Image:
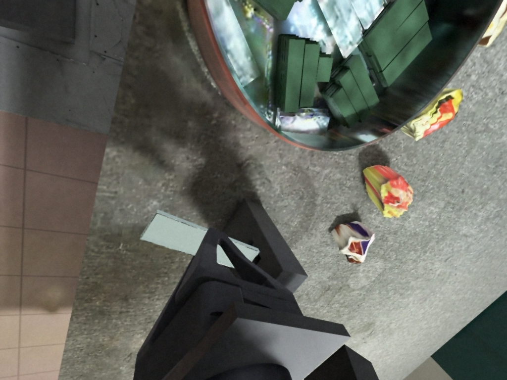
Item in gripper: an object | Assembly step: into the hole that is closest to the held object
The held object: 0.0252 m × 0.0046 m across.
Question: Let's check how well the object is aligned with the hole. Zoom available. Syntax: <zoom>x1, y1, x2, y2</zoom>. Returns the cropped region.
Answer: <zoom>150, 190, 310, 350</zoom>
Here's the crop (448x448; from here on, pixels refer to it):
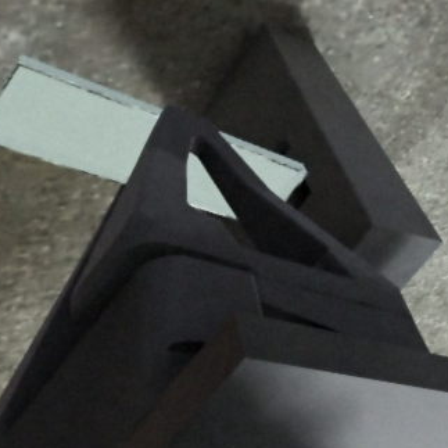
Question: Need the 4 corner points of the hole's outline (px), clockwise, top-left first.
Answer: (302, 173), (311, 192), (263, 254), (256, 234)
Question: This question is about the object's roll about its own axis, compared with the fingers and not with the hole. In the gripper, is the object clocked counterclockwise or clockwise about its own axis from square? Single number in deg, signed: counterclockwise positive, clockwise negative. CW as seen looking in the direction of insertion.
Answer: 2
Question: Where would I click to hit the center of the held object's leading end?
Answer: (283, 196)
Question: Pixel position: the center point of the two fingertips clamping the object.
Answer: (165, 150)
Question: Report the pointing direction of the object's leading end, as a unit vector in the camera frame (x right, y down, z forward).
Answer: [0.76, 0.43, 0.49]
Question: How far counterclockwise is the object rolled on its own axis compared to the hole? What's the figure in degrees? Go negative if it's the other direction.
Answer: 1
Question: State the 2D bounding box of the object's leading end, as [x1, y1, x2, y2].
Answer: [260, 164, 307, 228]
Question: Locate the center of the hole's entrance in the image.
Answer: (282, 214)
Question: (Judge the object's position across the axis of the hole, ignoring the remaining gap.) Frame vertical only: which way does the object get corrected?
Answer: Toward the bottom
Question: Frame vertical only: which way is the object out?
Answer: Toward the top
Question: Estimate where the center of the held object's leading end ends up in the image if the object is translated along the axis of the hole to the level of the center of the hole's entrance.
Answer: (287, 197)
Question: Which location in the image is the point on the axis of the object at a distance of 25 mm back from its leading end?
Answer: (222, 175)
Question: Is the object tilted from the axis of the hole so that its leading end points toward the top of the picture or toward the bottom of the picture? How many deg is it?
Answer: 4 deg down
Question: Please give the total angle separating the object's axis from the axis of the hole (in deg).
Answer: 4
